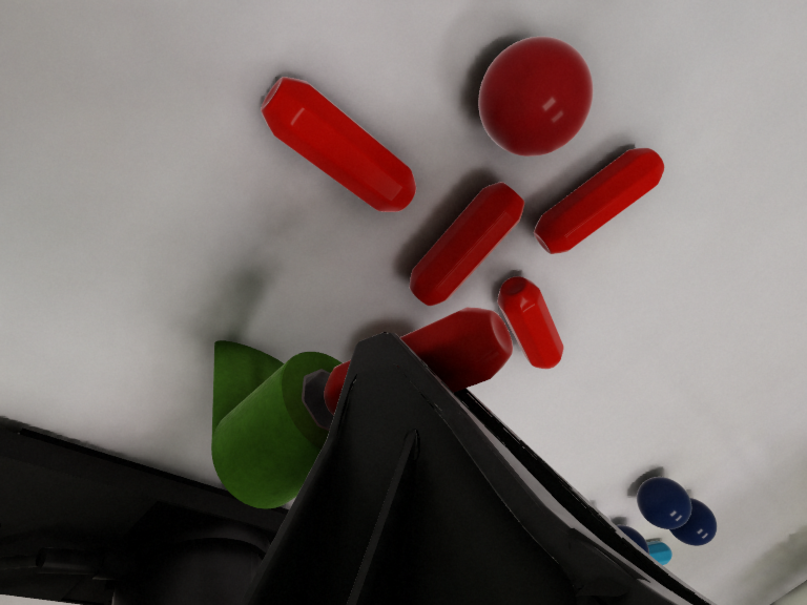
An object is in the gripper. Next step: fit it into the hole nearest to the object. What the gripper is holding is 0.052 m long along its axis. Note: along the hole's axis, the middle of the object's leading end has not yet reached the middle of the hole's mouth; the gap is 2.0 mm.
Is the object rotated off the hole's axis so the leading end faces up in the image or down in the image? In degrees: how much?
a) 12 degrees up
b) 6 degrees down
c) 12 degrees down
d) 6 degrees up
a
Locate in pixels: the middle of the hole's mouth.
(331, 401)
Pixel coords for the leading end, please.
(337, 399)
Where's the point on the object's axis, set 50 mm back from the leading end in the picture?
(494, 335)
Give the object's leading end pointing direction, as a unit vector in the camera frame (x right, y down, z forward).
[-0.79, 0.39, 0.48]
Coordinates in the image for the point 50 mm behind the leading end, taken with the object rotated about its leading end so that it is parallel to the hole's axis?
(471, 296)
